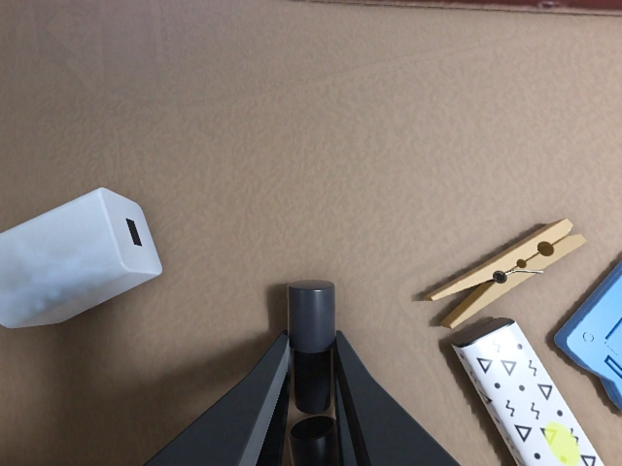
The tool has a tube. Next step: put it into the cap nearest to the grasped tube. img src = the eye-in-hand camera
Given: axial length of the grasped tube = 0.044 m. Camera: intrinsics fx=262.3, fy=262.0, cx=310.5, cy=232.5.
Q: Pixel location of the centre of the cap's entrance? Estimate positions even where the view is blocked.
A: [312, 426]

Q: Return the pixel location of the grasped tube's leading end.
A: [312, 401]

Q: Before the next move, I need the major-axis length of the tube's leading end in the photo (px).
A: 37

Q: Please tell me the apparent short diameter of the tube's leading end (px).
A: 24

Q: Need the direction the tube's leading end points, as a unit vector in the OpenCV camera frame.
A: [0.01, 1.00, 0.02]

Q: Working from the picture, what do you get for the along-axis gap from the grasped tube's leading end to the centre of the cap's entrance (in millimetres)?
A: 6.9

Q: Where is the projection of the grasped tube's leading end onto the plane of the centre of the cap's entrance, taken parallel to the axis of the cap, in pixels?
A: [316, 422]

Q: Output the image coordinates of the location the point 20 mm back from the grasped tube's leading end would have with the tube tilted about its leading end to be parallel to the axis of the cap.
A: [302, 344]

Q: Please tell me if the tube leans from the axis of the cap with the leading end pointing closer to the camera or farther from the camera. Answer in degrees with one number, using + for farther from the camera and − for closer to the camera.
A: 15

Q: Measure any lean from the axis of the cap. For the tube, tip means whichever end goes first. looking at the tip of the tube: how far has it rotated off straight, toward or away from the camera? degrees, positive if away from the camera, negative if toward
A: +15°

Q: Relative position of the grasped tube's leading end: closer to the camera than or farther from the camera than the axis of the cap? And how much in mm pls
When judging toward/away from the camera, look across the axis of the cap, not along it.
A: 2.6 mm farther

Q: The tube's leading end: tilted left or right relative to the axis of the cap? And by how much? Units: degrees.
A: 9 degrees left

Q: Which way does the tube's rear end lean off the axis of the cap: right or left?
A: right

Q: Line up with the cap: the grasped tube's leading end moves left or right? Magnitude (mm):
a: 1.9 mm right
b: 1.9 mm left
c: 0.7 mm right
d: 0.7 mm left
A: b

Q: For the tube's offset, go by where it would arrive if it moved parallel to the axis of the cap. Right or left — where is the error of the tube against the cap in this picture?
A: Right
